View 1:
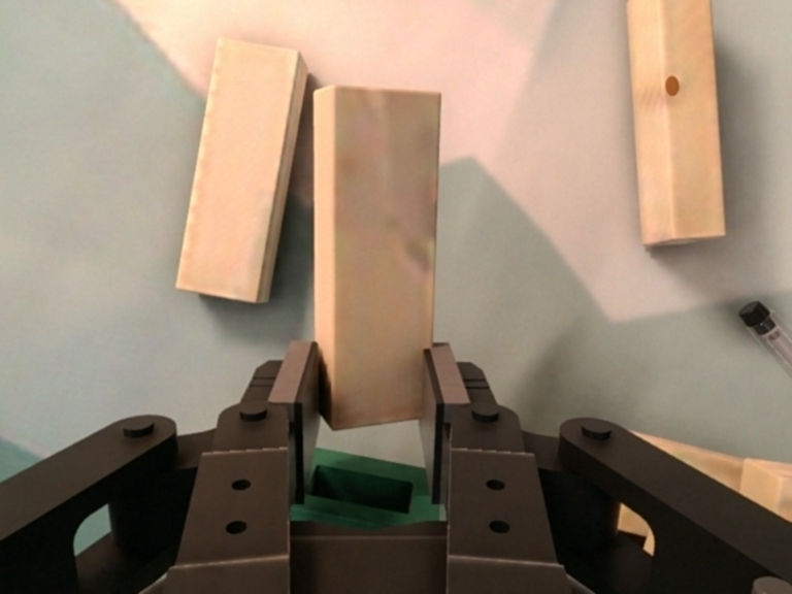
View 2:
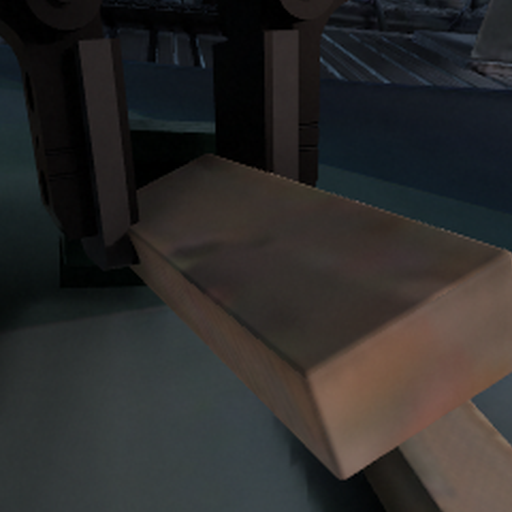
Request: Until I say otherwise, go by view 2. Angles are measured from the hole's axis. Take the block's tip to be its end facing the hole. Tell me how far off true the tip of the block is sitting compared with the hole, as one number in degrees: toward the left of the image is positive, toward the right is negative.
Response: 8°
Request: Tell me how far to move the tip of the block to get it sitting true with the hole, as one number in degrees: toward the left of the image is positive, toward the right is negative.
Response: -8°
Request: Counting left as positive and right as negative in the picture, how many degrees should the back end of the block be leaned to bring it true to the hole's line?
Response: 8°
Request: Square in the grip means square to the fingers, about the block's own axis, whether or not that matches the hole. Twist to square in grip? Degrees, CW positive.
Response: +20°
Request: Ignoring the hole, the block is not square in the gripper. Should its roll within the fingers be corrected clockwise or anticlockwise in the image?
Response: Clockwise
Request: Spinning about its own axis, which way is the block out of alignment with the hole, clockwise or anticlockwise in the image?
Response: It's out anticlockwise.
